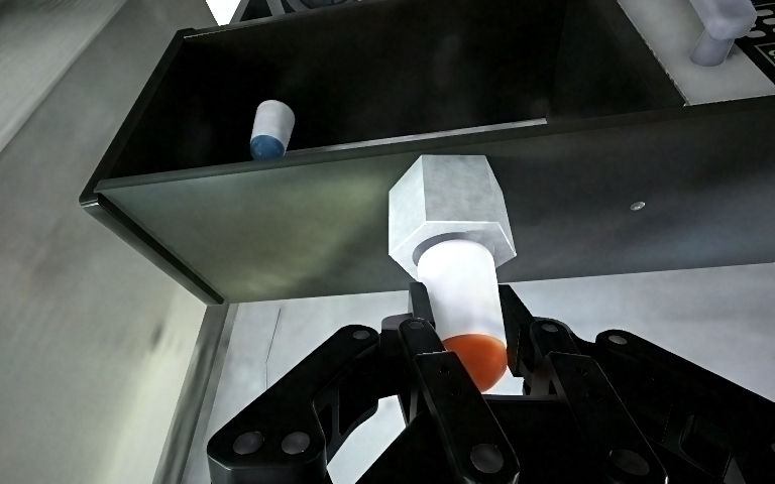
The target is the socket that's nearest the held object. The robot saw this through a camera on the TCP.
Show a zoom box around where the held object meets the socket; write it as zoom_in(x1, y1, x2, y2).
zoom_in(320, 170, 590, 440)
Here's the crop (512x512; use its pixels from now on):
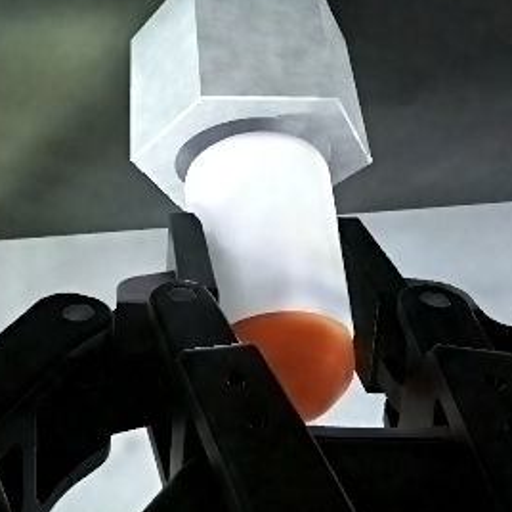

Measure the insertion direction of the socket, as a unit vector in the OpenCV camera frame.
[0.00, -0.83, 0.56]

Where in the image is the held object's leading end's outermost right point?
(323, 165)

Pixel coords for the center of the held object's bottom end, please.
(254, 173)

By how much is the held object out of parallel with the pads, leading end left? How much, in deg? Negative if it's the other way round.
0

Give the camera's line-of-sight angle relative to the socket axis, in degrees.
58°

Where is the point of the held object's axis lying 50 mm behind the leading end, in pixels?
(283, 366)

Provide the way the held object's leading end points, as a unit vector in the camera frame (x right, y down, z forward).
[0.00, -0.74, 0.68]

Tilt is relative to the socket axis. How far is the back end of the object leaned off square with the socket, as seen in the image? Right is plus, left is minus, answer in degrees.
2°

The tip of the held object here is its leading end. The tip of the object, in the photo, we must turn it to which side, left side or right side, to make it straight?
right

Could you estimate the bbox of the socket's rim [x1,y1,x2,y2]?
[174, 117, 330, 200]

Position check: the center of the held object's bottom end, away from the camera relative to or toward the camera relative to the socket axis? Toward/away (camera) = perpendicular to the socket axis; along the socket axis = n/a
toward

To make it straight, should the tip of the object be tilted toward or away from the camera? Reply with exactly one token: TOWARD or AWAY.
TOWARD

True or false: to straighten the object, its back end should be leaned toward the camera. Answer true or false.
false

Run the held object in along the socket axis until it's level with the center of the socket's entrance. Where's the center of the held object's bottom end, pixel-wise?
(252, 152)

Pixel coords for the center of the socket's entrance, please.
(251, 162)

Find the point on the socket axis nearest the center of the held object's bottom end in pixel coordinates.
(253, 183)

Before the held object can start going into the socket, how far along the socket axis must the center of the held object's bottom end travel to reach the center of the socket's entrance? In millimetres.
6.3 mm
